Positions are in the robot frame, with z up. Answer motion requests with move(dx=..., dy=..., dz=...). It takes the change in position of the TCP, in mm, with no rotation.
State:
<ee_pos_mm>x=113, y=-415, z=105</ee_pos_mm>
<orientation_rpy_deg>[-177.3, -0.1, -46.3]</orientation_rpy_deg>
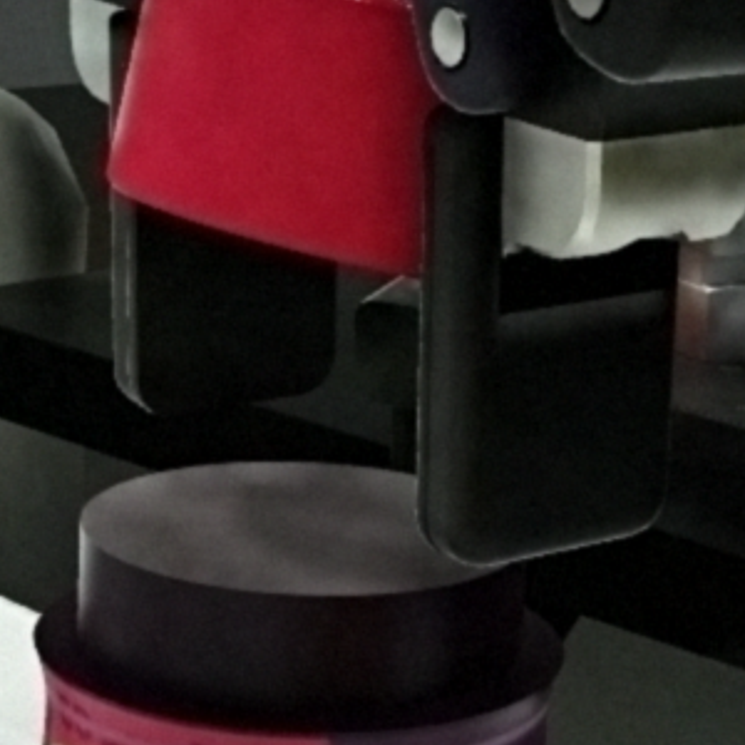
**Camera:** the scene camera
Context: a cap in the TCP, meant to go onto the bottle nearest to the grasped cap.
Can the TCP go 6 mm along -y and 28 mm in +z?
move(dx=0, dy=-6, dz=28)
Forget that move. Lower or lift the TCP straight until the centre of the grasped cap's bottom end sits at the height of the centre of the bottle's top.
move(dx=0, dy=0, dz=-30)
